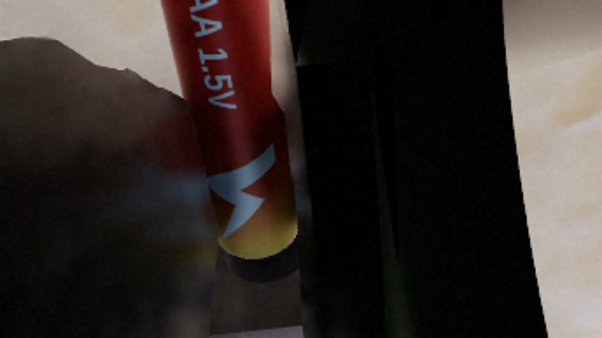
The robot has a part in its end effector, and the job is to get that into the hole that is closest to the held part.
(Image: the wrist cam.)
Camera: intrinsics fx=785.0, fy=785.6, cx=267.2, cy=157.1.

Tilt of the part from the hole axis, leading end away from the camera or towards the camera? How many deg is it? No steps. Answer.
towards, 2°

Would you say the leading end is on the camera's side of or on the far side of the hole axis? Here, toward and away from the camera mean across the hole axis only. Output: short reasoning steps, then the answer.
Leading end at (257, 229), hole at (268, 244)
Gap along the axis ≈ 5.7 mm
Pushed straight in, it lands at (268, 255)
Its miss has a component of 10.6 px towards the camera
Scale that way ≈ 6.32 px/mm
Offset = 10.6 / 6.32 = 1.7 mm
=> camera's side

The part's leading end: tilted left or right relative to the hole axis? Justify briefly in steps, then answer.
Leading end at (257, 229)
30 mm back along its center line: (219, 18)
If it were straight, that would be at (178, 39)
The difference has a component of 46.2 px right
At about 10.71 px/mm, that's 46.2 / 10.71 = 4.3 mm
Its tail end leans asin(4.3 / 30) = 8° that way, so its leading end points left
=> left

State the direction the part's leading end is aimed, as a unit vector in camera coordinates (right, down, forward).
[0.11, 0.72, 0.68]

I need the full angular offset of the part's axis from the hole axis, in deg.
9°
